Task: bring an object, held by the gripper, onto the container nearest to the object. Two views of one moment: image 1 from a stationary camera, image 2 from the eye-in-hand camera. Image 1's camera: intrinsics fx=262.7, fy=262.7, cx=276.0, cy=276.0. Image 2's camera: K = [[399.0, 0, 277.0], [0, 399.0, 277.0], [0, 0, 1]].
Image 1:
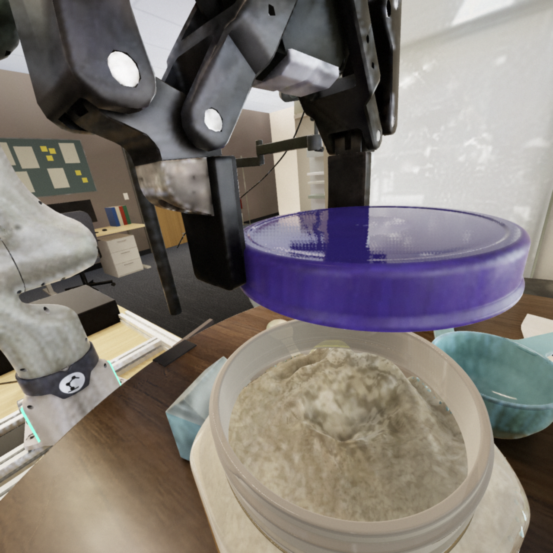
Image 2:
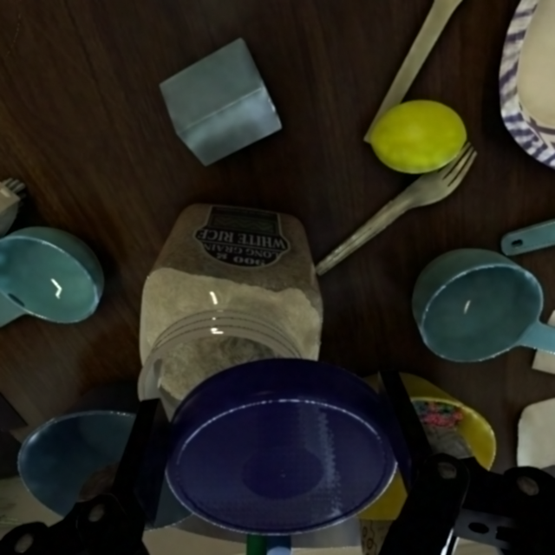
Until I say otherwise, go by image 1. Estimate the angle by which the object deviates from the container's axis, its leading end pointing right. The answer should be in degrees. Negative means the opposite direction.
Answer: -1

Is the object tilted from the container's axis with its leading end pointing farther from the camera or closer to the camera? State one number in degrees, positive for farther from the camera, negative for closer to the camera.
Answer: 0

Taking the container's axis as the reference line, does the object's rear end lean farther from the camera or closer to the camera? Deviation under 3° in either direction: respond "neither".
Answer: neither

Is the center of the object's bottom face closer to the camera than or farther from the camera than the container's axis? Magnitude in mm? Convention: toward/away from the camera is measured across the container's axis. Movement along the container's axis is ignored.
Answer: Farther, 27 mm

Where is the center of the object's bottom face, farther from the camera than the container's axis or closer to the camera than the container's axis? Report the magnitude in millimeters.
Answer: Farther, 27 mm
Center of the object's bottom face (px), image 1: (359, 262)
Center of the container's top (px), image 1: (335, 375)
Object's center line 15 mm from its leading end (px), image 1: (360, 224)
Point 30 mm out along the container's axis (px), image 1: (334, 298)
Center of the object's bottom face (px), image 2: (280, 441)
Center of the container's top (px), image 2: (224, 400)
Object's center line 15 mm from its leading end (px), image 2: (282, 473)
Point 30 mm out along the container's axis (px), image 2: (219, 452)
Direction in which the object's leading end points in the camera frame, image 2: [-0.04, -0.50, 0.86]
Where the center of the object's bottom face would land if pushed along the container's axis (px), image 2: (277, 386)
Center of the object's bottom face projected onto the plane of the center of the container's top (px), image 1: (357, 332)
